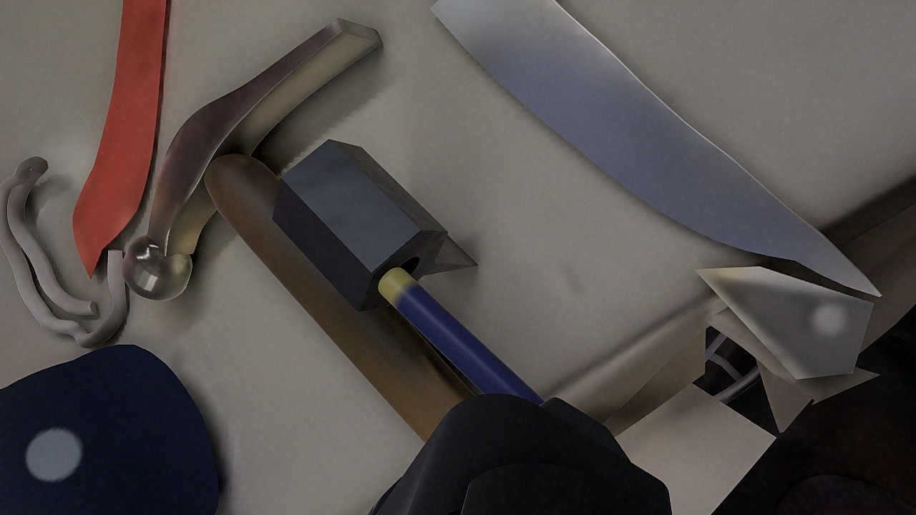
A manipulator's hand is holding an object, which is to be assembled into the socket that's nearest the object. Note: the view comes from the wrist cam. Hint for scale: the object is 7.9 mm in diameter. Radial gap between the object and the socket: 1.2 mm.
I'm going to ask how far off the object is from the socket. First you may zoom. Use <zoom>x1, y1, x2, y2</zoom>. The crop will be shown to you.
<zoom>310, 200, 480, 370</zoom>
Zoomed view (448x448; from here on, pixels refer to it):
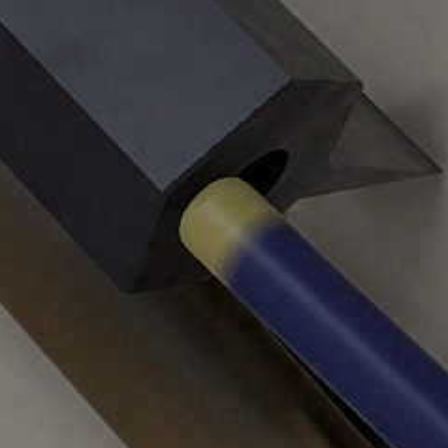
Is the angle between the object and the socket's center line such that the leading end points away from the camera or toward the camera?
Away
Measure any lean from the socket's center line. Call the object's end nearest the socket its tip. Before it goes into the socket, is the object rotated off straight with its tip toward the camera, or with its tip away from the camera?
It's rotated with its tip away from the camera.
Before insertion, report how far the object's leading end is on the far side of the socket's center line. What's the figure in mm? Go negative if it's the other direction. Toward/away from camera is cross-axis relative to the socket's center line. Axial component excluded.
-9.7
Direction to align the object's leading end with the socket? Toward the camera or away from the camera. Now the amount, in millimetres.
Away, 9.7 mm
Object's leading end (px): [206, 205]
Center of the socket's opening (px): [248, 189]
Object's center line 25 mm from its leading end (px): [400, 389]
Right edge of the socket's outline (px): [287, 151]
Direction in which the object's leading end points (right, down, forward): [-0.70, -0.62, 0.37]
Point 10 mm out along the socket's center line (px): [318, 261]
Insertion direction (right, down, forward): [-0.68, -0.67, 0.28]
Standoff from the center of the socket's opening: 1.7 mm
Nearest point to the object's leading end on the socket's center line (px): [259, 200]
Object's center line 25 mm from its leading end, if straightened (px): [395, 403]
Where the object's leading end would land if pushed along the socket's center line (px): [195, 193]
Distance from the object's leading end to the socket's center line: 10.4 mm
